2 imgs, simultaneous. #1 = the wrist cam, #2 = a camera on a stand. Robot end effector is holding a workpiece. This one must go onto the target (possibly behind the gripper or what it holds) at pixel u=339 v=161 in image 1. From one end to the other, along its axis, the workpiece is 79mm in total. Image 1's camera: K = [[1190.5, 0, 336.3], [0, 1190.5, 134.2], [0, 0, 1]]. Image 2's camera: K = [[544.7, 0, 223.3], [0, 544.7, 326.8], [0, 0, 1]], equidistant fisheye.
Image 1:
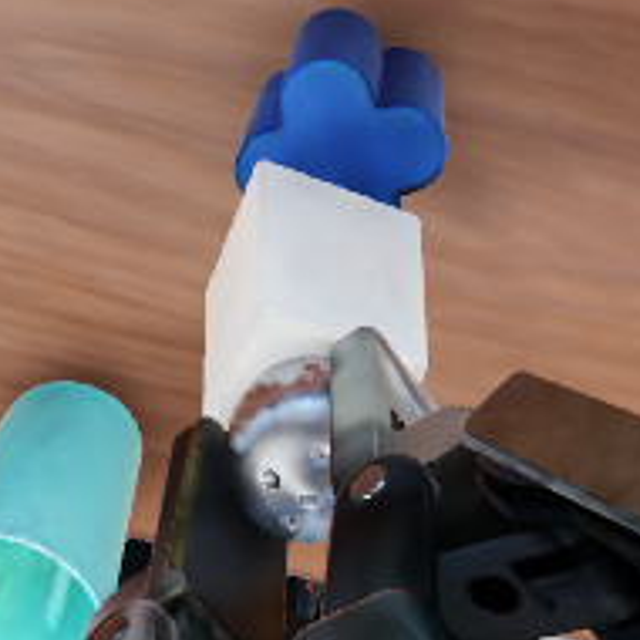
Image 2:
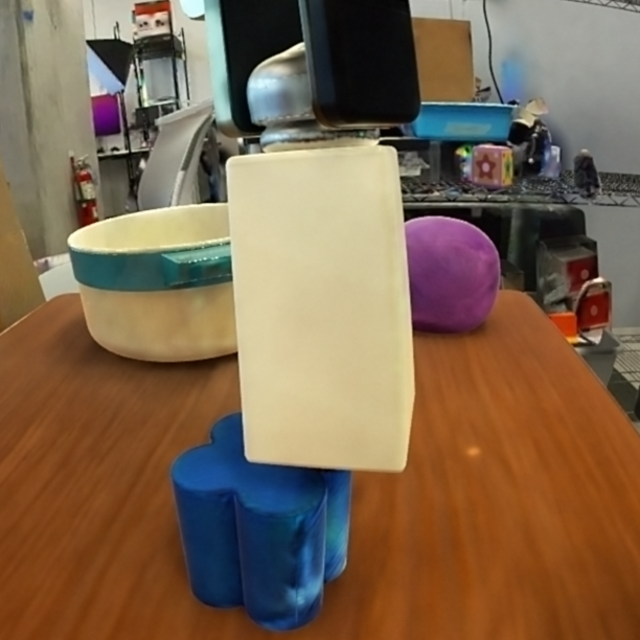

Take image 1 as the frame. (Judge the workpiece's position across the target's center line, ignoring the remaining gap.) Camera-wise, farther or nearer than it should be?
Farther
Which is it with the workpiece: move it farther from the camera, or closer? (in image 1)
Move it closer to the camera, 17.0 mm.
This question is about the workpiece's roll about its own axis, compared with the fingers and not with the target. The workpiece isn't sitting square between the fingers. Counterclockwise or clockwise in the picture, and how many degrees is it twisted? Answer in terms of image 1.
Counterclockwise, 34.3°
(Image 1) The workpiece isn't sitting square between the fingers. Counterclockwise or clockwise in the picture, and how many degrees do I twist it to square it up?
Clockwise, 34.3°
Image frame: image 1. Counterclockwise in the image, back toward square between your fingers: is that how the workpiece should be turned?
No
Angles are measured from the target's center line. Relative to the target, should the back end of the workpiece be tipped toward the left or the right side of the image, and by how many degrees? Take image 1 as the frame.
Toward the left side, 3.7 degrees
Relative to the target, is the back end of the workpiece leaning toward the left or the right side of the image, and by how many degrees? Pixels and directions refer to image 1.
Toward the right side, 3.7 degrees
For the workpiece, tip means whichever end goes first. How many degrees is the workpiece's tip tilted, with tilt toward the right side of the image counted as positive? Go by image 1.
-3.7°
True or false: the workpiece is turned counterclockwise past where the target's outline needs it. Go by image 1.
True
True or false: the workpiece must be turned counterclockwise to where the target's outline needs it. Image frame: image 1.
False
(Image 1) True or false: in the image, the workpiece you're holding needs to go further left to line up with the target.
False
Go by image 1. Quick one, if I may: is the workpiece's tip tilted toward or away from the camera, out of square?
Away
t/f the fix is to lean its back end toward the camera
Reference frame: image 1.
false
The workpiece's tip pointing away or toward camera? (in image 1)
away
